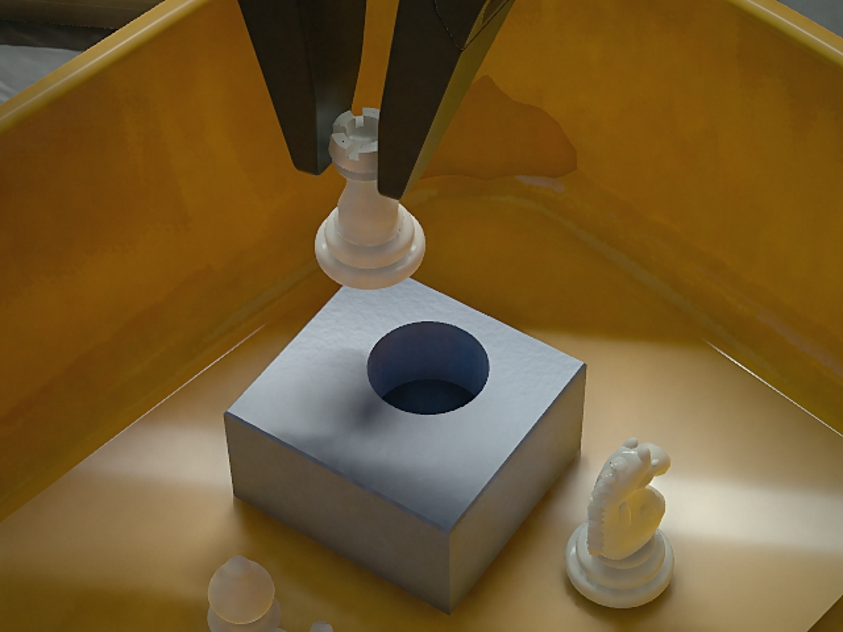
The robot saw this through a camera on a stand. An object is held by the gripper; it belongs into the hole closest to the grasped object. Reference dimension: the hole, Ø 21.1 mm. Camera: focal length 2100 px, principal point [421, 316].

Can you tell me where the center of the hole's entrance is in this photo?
[428, 367]
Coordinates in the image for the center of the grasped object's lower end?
[370, 252]
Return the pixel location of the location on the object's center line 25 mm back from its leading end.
[364, 144]
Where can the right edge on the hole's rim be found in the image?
[489, 365]
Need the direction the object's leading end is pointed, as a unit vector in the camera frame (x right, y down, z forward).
[0.02, 0.66, 0.75]
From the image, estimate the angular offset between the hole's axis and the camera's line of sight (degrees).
40°
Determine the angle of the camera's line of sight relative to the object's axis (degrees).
43°
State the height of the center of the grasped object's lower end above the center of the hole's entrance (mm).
18.8 mm
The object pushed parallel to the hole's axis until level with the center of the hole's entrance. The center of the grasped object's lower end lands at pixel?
[373, 326]
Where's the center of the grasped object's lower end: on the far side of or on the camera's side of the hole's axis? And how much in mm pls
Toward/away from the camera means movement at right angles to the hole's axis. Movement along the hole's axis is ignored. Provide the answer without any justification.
far side, 9.7 mm
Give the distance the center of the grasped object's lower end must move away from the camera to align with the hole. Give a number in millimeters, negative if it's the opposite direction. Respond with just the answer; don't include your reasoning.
-9.7
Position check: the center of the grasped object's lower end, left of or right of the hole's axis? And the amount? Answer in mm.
left, 9.3 mm
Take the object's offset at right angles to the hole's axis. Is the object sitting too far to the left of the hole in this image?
Yes
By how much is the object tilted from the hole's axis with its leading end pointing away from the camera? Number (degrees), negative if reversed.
0
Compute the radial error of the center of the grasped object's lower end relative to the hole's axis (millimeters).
13.4 mm
